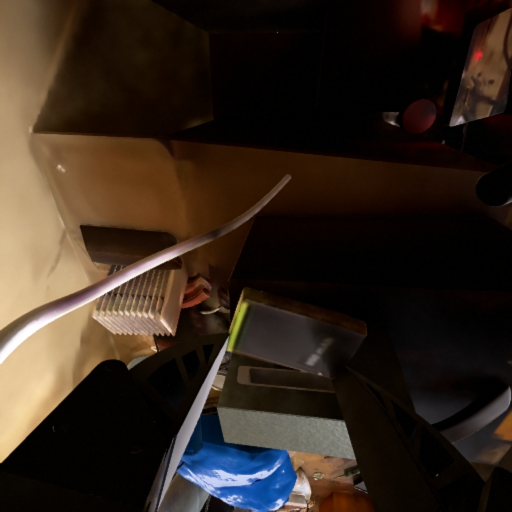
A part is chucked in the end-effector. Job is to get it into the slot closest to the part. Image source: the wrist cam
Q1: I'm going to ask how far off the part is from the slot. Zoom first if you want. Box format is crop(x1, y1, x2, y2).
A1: crop(180, 250, 410, 480)
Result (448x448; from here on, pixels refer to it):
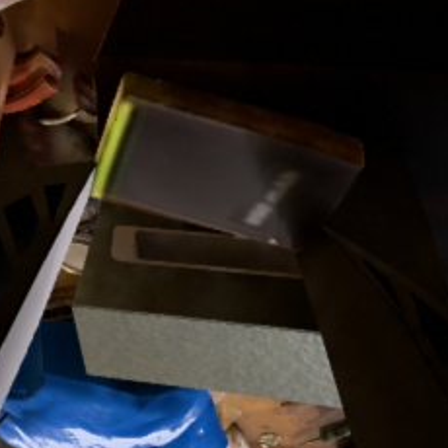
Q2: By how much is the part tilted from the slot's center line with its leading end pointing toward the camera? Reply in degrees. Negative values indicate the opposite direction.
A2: -4
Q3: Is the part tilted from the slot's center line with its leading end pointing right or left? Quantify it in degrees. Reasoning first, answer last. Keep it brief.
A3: Leading end at (197, 217)
30 mm back along its center line: (229, 138)
If it were straight, that would be at (194, 128)
The difference has a component of 34.8 px right
At about 4.43 px/mm, that's 34.8 / 4.43 = 7.9 mm
Its rear end leans asin(7.9 / 30) = 15° that way, so its leading end points left
=> 15° left
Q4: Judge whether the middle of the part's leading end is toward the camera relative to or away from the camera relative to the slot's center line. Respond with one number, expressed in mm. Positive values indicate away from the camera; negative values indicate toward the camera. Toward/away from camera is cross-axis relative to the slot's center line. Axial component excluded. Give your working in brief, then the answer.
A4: Leading end at (197, 217), slot at (230, 252)
Gap along the axis ≈ 34.4 mm
Pushed straight in, it lands at (199, 299)
Its miss has a component of 47.7 px toward the camera
Scale that way ≈ 3.06 px/mm
Offset = 47.7 / 3.06 = 15.6 mm
=> -15.6
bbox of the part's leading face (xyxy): [102, 194, 300, 250]
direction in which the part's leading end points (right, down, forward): [-0.19, 0.81, 0.56]
